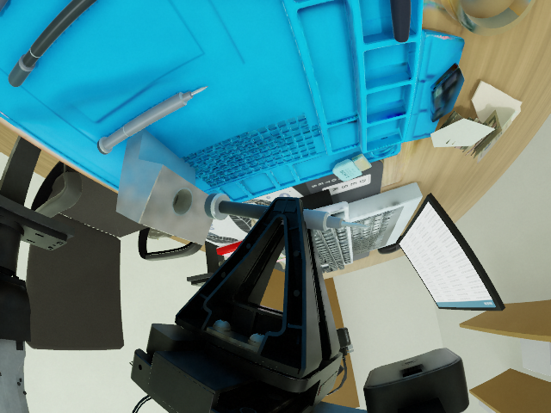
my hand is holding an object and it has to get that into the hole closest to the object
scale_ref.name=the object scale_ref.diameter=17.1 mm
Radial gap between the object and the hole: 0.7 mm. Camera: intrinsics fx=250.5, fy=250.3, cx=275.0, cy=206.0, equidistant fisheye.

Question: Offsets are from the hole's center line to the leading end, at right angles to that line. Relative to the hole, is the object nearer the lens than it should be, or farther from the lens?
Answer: Farther
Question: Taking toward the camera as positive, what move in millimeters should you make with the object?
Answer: 3.1 mm
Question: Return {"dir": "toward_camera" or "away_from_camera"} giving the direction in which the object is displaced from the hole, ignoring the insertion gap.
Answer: {"dir": "away_from_camera"}
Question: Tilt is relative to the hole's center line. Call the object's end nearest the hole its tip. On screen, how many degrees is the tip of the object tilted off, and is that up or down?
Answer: 6.0°, down
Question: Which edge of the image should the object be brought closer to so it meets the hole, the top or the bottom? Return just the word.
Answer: bottom
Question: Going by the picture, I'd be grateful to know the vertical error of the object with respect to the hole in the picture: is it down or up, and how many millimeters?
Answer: Up, 3.9 mm
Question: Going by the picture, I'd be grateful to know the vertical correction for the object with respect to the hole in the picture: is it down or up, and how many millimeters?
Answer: Down, 3.9 mm
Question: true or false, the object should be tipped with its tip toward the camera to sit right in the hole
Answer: true
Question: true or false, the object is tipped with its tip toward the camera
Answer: false
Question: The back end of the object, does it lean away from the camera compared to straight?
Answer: No
